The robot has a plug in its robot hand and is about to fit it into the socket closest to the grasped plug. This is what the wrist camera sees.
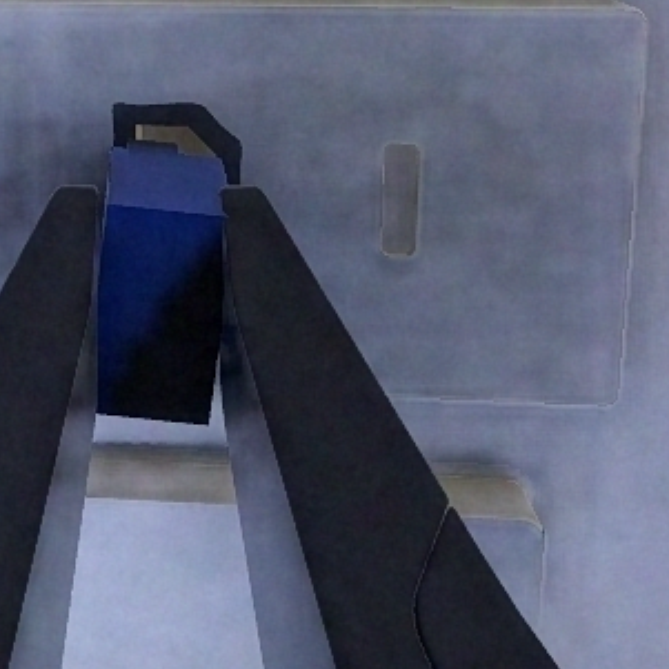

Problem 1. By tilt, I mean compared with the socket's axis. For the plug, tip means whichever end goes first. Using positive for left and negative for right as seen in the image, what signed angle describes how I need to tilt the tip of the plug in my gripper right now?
-4°
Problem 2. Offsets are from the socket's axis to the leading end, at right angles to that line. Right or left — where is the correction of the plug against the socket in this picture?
Right
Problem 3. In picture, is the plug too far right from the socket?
No
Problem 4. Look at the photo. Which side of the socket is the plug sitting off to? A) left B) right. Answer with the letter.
A
